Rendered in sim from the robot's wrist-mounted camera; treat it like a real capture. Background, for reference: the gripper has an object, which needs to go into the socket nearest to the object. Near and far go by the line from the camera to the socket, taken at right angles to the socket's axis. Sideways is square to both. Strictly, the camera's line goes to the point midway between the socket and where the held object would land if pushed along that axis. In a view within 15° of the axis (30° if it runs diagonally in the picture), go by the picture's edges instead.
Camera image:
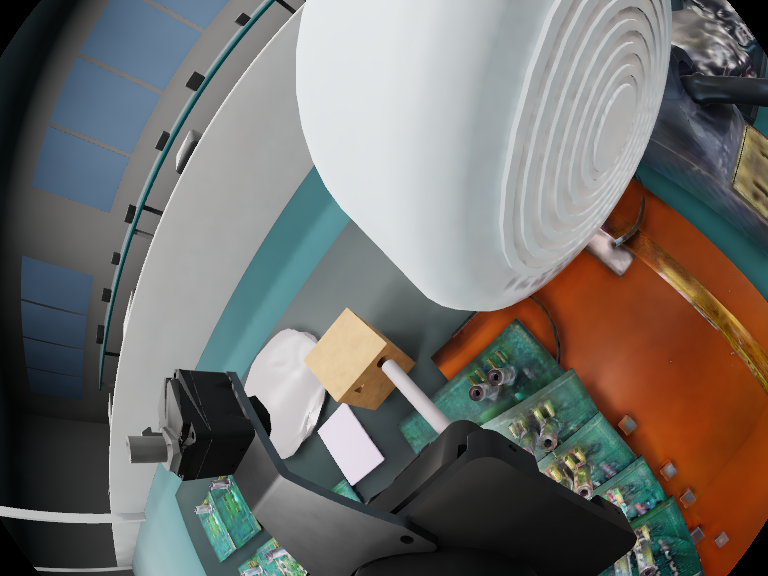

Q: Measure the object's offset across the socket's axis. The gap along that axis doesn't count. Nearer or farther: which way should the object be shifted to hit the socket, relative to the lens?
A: Farther
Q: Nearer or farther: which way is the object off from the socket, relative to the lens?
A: Nearer
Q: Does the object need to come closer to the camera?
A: No.
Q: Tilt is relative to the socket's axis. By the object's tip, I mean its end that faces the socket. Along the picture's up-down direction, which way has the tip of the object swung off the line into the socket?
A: Upward
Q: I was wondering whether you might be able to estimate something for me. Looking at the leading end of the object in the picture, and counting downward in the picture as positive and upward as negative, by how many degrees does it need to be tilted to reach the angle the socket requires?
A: +5°
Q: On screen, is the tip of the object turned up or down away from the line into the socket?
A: up
